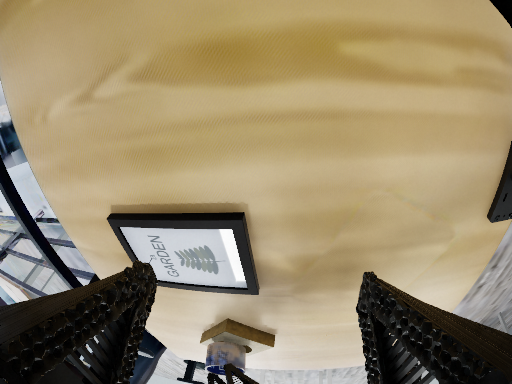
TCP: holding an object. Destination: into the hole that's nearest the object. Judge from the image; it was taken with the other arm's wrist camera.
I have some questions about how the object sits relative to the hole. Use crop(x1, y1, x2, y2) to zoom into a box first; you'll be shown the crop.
crop(160, 284, 260, 384)
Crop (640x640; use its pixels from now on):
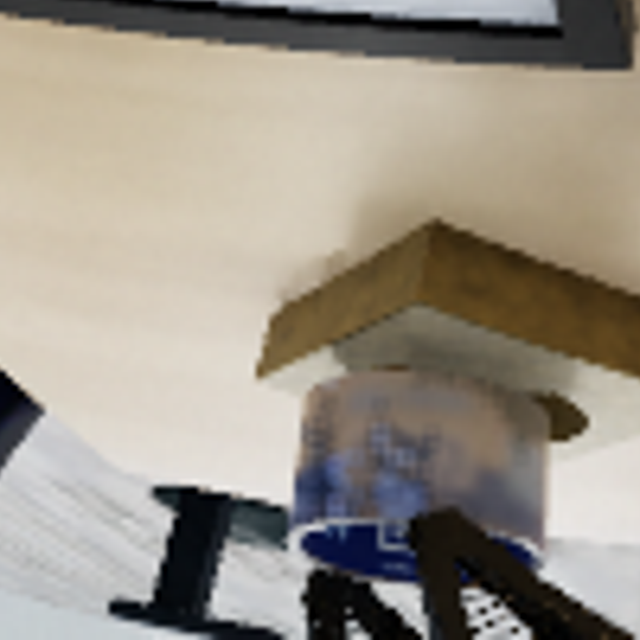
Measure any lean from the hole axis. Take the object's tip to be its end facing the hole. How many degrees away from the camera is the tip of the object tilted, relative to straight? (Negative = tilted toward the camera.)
5°
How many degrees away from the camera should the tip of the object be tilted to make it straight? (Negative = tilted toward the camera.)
-5°
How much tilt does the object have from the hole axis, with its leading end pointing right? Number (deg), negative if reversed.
-7
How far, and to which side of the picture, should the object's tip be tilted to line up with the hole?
7° to the right
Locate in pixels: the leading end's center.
(425, 417)
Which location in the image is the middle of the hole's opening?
(471, 408)
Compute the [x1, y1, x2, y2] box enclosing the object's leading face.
[303, 369, 548, 458]
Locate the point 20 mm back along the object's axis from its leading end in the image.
(422, 468)
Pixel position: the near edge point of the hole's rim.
(479, 371)
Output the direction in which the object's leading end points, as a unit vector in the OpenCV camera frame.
[-0.01, -0.50, 0.87]
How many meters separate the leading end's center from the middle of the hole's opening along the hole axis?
Hard to tell from this far: probably 0.000 to 0.020 m. A closer look would settle it.
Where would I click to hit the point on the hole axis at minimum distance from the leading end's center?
(464, 442)
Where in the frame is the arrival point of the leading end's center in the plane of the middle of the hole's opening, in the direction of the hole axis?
(432, 381)
